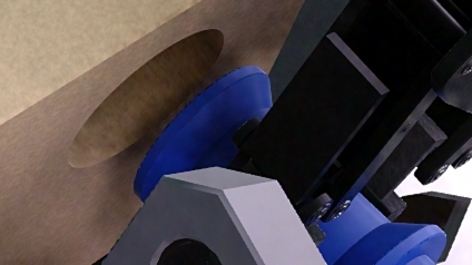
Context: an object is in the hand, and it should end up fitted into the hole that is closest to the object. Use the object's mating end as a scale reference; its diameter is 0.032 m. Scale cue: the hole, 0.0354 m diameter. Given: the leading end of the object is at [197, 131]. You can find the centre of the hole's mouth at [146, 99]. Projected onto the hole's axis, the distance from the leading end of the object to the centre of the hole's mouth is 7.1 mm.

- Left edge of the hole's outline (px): [70, 165]
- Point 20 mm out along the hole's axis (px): [219, 183]
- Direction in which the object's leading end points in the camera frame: [-0.67, -0.65, 0.37]
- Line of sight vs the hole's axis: 74°
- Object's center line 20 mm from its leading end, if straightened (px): [269, 213]
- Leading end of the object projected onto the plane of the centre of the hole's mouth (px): [172, 102]
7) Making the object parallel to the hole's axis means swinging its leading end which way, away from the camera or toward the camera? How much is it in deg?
2° toward
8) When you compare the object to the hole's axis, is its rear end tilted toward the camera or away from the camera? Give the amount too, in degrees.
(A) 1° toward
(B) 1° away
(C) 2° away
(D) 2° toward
D
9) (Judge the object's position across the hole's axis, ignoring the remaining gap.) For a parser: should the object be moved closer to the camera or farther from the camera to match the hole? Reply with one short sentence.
It should be moved closer to the camera.
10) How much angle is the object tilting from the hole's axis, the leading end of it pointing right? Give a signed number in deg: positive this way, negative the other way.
-5
